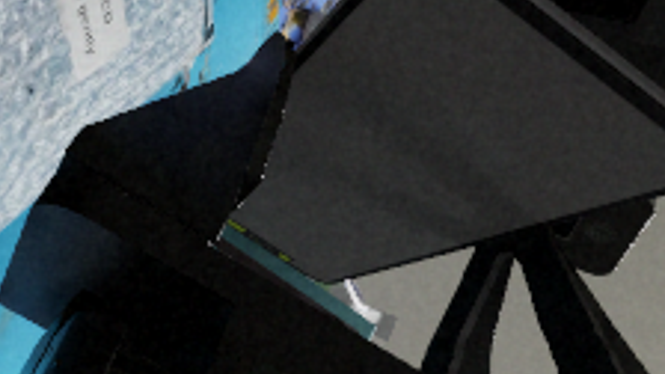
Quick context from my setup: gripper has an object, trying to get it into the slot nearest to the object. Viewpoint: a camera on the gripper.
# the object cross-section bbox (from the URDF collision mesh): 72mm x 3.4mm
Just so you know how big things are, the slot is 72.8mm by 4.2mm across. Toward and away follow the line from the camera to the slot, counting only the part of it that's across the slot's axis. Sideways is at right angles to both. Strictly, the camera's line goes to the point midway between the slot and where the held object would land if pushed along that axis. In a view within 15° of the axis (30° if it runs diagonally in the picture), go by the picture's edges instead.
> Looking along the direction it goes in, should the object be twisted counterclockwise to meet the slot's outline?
No.
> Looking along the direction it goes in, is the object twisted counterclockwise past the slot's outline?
Yes.
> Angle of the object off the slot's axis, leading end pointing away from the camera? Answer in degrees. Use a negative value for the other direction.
-1
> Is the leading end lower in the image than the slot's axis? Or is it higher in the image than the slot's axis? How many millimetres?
16.7 mm higher
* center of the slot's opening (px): (269, 276)
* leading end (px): (252, 237)
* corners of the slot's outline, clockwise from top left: (195, 220), (344, 322), (340, 331), (189, 228)
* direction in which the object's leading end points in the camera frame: [-0.31, 0.24, 0.92]
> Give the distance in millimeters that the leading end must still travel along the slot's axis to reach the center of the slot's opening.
Hard to tell from this far: about 0 to 12 mm. A closer look would help.
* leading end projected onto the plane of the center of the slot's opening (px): (251, 237)
